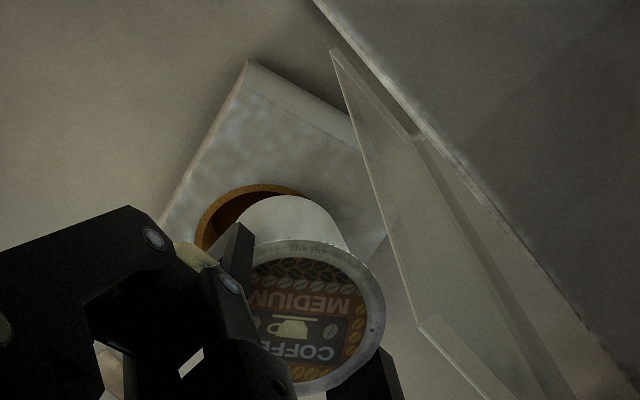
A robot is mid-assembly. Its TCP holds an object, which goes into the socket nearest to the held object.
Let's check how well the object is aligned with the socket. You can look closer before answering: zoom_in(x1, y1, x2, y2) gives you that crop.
zoom_in(150, 90, 440, 380)
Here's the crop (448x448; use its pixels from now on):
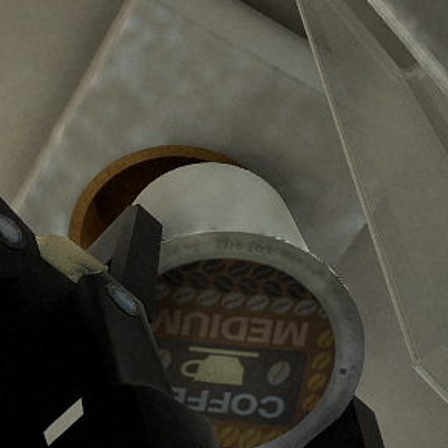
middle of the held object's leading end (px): [208, 239]
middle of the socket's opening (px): [177, 244]
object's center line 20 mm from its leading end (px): [213, 287]
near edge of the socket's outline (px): [180, 156]
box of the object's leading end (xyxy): [121, 160, 293, 312]
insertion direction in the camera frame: [-0.04, -0.41, 0.91]
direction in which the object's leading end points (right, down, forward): [-0.10, -0.41, 0.91]
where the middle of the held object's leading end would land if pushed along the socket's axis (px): [208, 219]
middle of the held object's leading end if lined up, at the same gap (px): [175, 264]

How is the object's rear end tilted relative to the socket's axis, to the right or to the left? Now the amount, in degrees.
3° right

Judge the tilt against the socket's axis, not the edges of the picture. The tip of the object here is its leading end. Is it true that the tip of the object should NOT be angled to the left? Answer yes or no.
yes

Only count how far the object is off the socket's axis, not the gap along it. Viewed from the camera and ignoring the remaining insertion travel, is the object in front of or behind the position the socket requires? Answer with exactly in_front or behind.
in_front

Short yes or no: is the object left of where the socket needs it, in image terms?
No

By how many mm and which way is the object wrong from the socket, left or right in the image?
6.7 mm right
